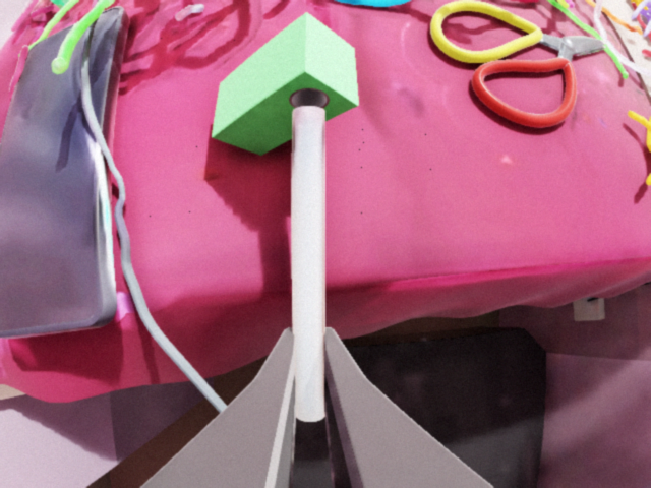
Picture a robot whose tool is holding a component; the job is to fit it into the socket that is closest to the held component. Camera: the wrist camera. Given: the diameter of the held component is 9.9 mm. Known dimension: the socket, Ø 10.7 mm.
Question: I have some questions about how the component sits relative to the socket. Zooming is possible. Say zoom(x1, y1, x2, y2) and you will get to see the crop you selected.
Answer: zoom(240, 70, 400, 230)
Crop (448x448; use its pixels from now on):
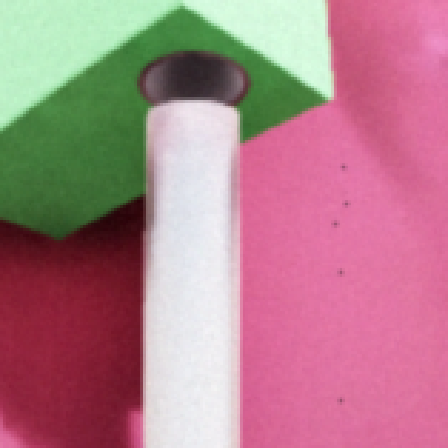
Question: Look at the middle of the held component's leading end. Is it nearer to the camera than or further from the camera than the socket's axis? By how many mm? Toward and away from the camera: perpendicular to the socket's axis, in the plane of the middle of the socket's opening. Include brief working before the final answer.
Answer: Leading end at (192, 115), socket at (193, 84)
Gap along the axis ≈ 3.1 mm
Pushed straight in, it lands at (193, 93)
Its miss has a component of 9.0 px further from the camera
Scale that way ≈ 5.17 px/mm
Offset = 9.0 / 5.17 = 1.7 mm
Answer: 1.7 mm further
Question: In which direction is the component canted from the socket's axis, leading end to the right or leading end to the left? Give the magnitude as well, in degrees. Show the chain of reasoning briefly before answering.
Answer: Leading end at (192, 115)
30 mm back along its center line: (191, 386)
If it were straight, that would be at (191, 372)
The difference has a component of 0.0 px to the right
At about 9.86 px/mm, that's 0.0 / 9.86 = 0.0 mm
Its rear end leans asin(0.0 / 30) = 0° that way
Answer: 0°
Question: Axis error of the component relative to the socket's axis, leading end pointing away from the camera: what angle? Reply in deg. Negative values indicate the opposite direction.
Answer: -14
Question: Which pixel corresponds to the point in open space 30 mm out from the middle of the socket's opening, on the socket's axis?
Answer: (192, 337)
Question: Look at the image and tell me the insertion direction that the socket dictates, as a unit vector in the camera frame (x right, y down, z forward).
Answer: [-0.01, -0.98, 0.20]
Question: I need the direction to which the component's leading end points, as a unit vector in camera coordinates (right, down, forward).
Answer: [0.00, -1.00, -0.04]
